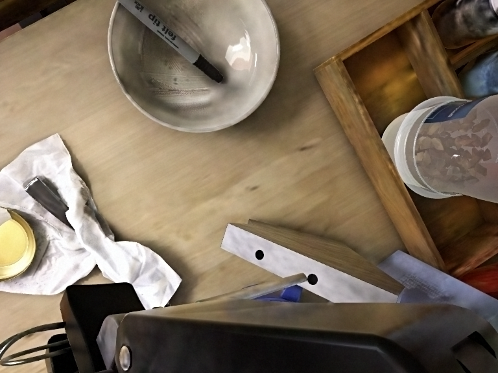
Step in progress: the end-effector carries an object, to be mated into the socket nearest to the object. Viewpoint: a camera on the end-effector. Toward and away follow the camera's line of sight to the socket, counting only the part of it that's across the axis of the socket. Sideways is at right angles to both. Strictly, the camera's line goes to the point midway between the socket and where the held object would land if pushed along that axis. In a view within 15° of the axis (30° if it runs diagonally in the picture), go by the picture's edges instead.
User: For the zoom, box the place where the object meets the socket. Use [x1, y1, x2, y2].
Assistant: [280, 230, 380, 330]
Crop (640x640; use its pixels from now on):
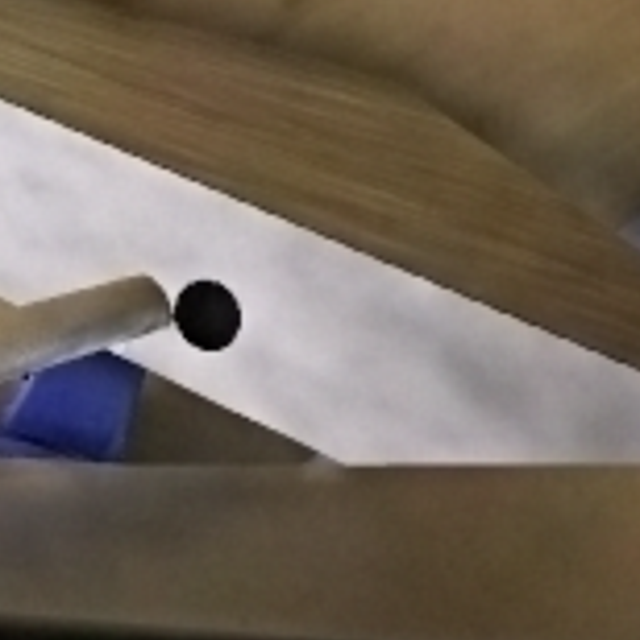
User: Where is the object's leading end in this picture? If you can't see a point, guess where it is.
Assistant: (165, 297)
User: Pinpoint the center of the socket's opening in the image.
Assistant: (207, 315)
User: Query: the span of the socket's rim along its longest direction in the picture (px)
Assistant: 73 px
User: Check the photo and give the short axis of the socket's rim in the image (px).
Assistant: 65 px
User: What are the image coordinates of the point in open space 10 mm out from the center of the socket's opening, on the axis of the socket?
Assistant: (177, 325)
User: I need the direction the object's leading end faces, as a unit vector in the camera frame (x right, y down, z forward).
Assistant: [0.59, 0.09, 0.80]
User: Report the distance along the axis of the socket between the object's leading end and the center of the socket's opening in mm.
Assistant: 29.3 mm
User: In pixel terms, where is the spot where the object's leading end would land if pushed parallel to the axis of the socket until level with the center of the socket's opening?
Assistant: (254, 271)
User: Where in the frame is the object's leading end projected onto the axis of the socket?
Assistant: (113, 346)
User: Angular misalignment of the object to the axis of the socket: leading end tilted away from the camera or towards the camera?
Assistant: Towards
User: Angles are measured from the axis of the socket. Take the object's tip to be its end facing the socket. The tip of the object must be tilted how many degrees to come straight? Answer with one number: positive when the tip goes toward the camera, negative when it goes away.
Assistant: -6°
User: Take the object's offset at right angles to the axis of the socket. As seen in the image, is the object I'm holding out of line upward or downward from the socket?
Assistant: upward
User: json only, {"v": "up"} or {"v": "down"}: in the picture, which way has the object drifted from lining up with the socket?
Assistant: {"v": "up"}
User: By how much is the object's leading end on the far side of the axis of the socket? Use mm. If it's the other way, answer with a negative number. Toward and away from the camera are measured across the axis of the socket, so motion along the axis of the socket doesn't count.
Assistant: -7.3
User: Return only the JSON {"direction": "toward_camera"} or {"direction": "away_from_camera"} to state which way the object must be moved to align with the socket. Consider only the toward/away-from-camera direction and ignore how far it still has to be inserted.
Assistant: {"direction": "away_from_camera"}
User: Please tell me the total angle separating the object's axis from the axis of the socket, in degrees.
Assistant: 6 deg
